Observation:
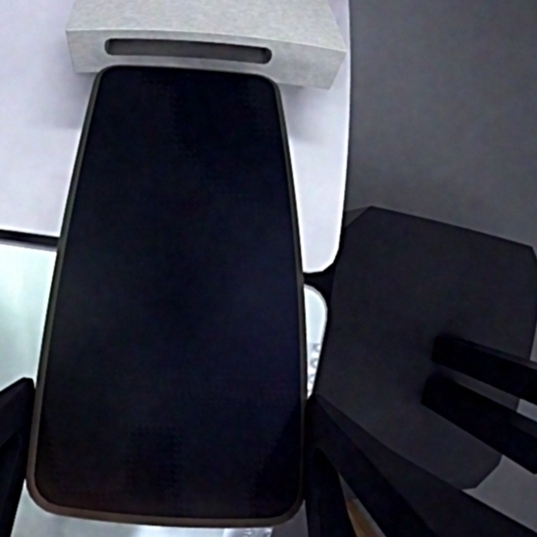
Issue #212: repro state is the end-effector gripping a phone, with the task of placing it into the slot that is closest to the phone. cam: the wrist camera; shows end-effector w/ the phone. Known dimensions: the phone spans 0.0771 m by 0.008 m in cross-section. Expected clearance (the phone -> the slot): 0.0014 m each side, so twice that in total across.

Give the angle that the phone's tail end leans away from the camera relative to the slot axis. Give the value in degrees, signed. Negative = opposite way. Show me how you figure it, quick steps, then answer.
If it were straight, the phone would be seen about 42° from end-on
It's seen about 39° from end-on
Its tail end leans 42 - 39 = 3° nearer to the camera, so its leading end points further from the camera
Answer: -3
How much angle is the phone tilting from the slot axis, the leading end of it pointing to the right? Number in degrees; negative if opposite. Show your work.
Leading end at (188, 71)
50 mm back along its center line: (185, 162)
If it were straight, that would be at (187, 166)
The difference has a component of 2.6 px to the left
At about 2.84 px/mm, that's 2.6 / 2.84 = 0.9 mm
Its tail end leans asin(0.9 / 50) = 1° that way, so its leading end points to the right
Answer: +1
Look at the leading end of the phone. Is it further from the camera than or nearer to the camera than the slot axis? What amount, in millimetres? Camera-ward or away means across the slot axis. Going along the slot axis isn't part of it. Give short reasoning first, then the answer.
Leading end at (188, 71), slot at (188, 49)
Gap along the axis ≈ 24.4 mm
Pushed straight in, it lands at (188, 37)
Its miss has a component of 11.9 px nearer to the camera
Scale that way ≈ 1.61 px/mm
Offset = 11.9 / 1.61 = 7.4 mm
Answer: Nearer, 7.4 mm
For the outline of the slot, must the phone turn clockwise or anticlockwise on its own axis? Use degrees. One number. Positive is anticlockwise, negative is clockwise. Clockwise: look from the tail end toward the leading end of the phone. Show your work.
Across its leading end, its midline runs from (108, 68) to (266, 79)
Matched to the slot, that would run from (108, 68) to (266, 79)
So it's rolled about 0°
Answer: 0
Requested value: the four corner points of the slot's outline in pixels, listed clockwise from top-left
(103, 38), (274, 48), (269, 64), (105, 55)
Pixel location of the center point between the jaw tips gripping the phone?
(170, 407)
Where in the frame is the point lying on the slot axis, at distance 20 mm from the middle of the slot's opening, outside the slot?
(189, 77)
